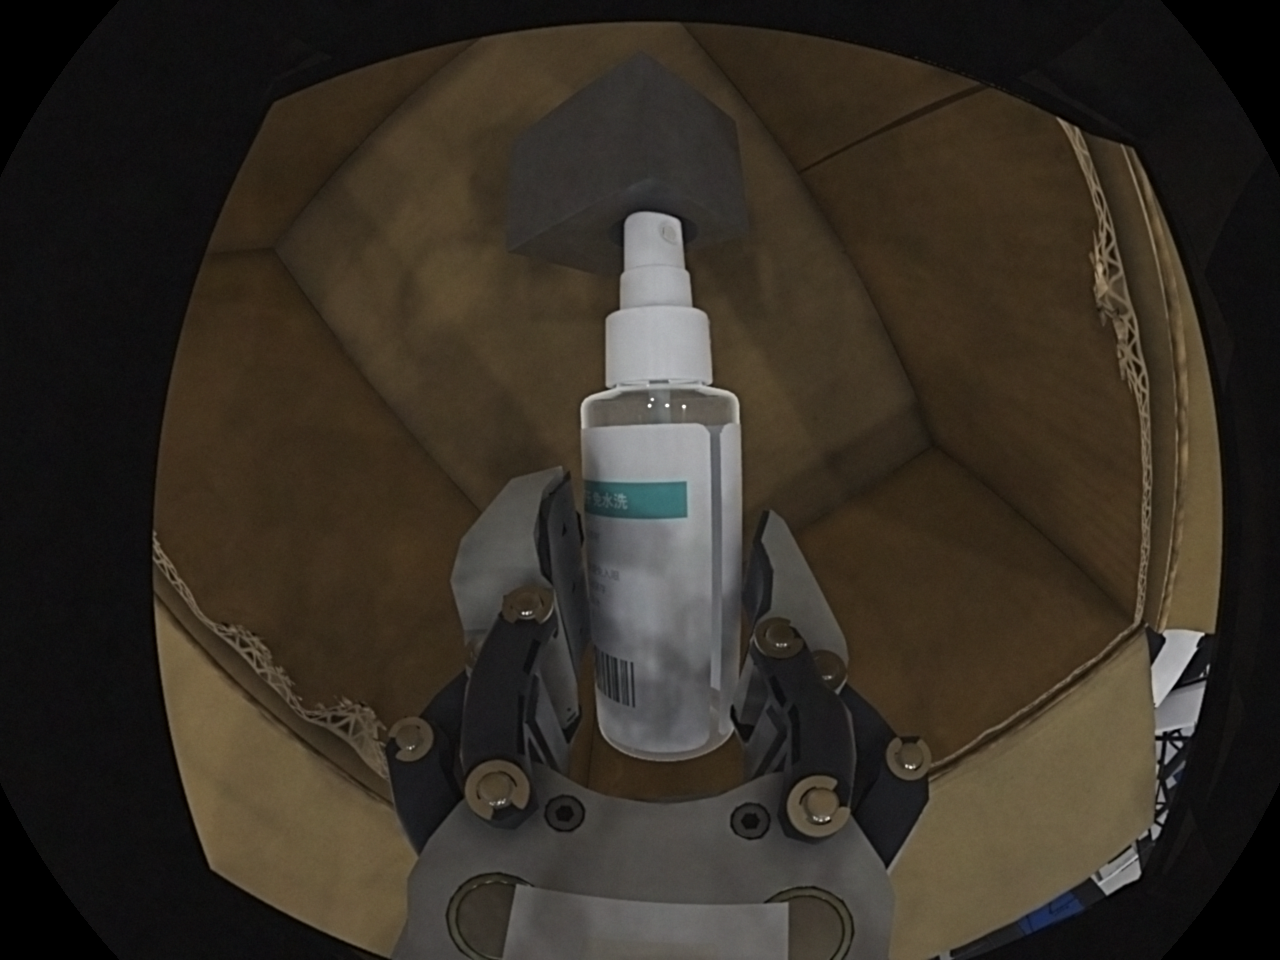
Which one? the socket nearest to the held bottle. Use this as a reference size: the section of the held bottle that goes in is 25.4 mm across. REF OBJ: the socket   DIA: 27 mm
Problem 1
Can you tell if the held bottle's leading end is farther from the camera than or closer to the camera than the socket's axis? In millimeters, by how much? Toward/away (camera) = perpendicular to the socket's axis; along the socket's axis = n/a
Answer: 14.8 mm closer
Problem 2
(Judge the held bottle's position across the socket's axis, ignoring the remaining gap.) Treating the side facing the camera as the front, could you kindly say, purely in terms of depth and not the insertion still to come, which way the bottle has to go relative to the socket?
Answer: Toward the back
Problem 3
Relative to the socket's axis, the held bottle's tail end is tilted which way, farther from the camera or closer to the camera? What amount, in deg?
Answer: 1° farther
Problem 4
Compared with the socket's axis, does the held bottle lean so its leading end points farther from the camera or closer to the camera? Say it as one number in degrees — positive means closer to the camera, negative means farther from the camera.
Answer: 1
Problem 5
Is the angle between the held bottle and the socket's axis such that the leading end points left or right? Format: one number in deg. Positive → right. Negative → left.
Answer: 0
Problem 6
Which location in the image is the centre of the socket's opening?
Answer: (653, 233)
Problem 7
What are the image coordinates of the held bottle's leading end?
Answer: (652, 220)
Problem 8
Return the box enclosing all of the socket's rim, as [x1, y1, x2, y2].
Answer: [606, 213, 699, 250]
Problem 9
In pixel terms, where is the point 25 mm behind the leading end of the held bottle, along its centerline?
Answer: (656, 309)
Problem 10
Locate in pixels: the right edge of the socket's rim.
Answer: (699, 232)
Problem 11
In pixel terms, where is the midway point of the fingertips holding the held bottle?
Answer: (666, 520)
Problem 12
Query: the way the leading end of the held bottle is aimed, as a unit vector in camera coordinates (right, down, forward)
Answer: [-0.03, -1.00, -0.09]
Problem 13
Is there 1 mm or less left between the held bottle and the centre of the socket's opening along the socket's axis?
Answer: no
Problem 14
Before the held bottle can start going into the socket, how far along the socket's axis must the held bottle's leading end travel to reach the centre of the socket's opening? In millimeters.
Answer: 3.0 mm
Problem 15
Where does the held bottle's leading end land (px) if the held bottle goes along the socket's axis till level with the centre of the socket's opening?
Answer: (652, 211)
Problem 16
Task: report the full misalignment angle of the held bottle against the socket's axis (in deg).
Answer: 1
